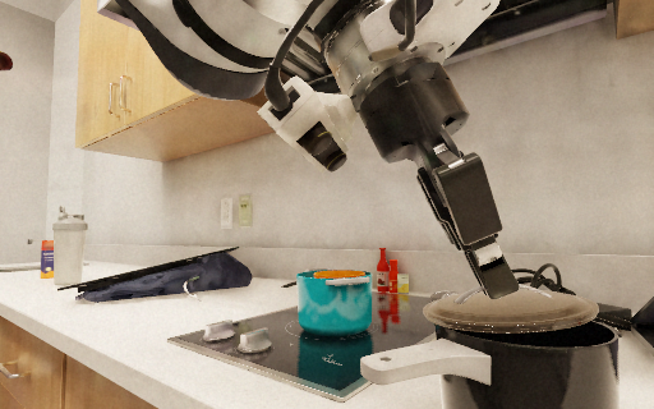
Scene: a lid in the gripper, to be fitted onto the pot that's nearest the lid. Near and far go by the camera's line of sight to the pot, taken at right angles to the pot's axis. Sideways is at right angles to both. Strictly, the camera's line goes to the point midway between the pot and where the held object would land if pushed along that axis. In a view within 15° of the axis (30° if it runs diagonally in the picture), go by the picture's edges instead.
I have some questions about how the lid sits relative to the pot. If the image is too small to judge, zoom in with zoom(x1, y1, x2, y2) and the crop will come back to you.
zoom(294, 49, 654, 409)
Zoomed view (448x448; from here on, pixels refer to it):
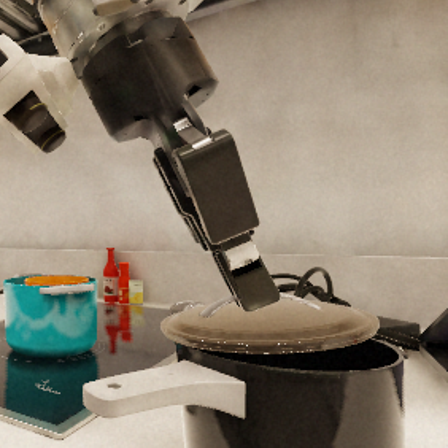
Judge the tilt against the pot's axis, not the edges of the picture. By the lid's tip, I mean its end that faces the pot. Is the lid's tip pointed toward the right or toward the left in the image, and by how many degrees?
Toward the right, 6°
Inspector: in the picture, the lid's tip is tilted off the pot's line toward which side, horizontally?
Right
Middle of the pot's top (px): [277, 340]
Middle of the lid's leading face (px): [260, 327]
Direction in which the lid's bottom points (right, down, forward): [0.11, 0.99, -0.10]
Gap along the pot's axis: 0.0072 m
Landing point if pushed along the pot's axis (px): [261, 339]
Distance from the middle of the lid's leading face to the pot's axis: 0.0086 m
